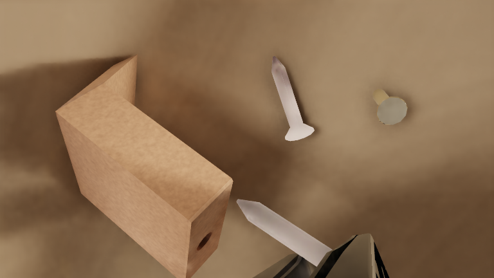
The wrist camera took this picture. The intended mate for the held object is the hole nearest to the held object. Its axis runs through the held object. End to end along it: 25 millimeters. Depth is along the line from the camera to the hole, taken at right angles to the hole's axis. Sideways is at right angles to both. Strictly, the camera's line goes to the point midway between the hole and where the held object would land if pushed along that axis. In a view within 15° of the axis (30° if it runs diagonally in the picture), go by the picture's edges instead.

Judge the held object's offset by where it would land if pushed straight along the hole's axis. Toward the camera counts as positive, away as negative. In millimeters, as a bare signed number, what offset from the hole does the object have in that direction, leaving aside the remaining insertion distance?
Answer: 9
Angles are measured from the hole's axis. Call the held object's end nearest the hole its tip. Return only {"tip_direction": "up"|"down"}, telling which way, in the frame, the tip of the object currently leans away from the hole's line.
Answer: {"tip_direction": "down"}
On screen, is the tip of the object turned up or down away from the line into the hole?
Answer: down
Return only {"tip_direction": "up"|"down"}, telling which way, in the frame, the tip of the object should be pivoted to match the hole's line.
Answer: {"tip_direction": "up"}
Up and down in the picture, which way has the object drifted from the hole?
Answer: Up
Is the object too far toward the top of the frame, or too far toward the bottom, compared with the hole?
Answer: Too far toward the top
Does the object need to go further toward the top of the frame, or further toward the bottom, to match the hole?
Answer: Further toward the bottom
